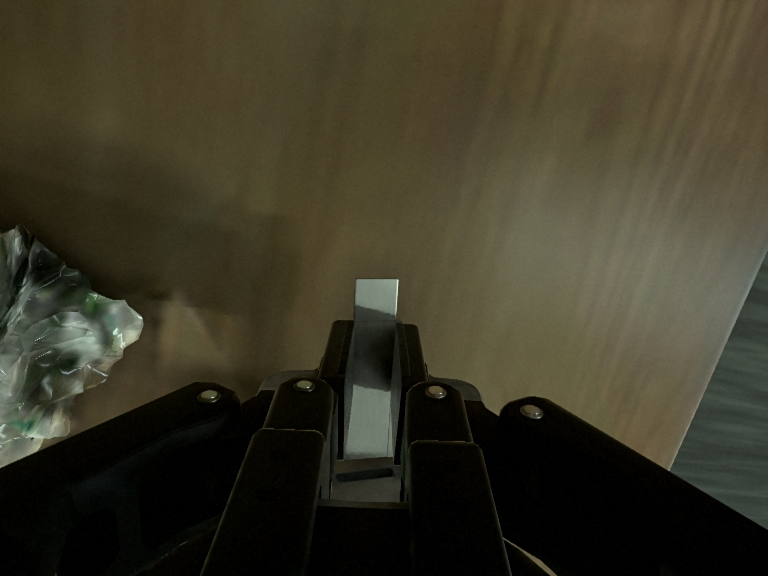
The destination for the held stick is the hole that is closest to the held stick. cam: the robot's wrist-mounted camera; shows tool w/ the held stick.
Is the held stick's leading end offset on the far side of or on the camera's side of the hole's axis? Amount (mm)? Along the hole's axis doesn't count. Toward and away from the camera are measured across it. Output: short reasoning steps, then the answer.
Leading end at [367, 456], hole at [365, 475]
Gap along the axis ≈ 3.2 mm
Pushed straight in, it lands at [367, 465]
Its miss has a component of 9.5 px away from the camera
Scale that way ≈ 2.11 px/mm
Offset = 9.5 / 2.11 = 4.5 mm
Answer: Far side, 4.5 mm

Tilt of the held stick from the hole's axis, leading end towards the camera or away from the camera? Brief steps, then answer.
If it were straight, the held stick would be seen about 55° from end-on
It's seen about 58° from end-on
Its tail end leans 58 - 55 = 3° away from the camera, so its leading end points towards the camera
Answer: Towards

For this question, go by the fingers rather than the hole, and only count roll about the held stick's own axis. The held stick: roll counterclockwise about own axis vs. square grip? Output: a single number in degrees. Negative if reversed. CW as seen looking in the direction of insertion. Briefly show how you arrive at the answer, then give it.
Across its leading end, its midline runs from [342, 458] to [392, 454]
Square in the fingers, that would run from [342, 455] to [392, 458]
So it's rolled about 13° counterclockwise
Answer: 13

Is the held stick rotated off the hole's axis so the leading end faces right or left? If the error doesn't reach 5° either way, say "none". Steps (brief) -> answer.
Leading end at [367, 456]
50 mm back along its center line: [376, 297]
If it were straight, that would be at [375, 300]
The difference has a component of 1.2 px right
At about 3.64 px/mm, that's 1.2 / 3.64 = 0.3 mm
Its tail end leans asin(0.3 / 50) = 0° that way
Answer: none

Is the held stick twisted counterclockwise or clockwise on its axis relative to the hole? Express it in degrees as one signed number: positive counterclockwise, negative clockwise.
-2

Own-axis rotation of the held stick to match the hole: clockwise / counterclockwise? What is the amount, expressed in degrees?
Counterclockwise, 2°
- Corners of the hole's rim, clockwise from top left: [335, 474], [391, 467], [395, 476], [337, 483]
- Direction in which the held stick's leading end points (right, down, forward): [-0.06, 0.96, 0.27]
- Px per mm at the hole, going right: 3.4
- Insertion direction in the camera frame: [-0.05, 0.95, 0.32]
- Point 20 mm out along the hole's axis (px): [368, 416]
